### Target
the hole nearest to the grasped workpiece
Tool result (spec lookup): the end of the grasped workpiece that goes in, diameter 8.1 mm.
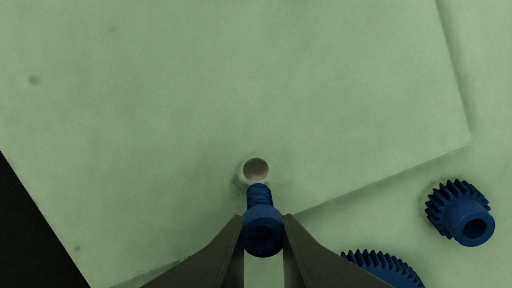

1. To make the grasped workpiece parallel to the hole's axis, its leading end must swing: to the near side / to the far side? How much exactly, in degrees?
near side, 2.0 deg

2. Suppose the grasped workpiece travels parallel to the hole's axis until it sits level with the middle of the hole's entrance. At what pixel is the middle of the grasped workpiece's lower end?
(255, 174)

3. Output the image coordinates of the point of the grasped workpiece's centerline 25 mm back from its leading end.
(263, 232)

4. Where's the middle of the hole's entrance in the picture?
(255, 170)

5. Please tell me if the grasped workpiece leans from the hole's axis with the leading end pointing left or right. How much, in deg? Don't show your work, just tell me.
right, 1.1 deg

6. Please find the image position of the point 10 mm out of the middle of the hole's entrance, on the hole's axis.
(257, 182)

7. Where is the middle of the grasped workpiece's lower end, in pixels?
(258, 194)

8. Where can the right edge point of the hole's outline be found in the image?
(268, 168)

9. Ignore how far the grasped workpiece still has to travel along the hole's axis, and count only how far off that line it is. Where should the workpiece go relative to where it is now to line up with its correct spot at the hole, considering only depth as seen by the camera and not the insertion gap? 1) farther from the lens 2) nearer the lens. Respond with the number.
2

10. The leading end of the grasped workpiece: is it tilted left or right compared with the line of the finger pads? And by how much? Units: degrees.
left, 2.8 deg
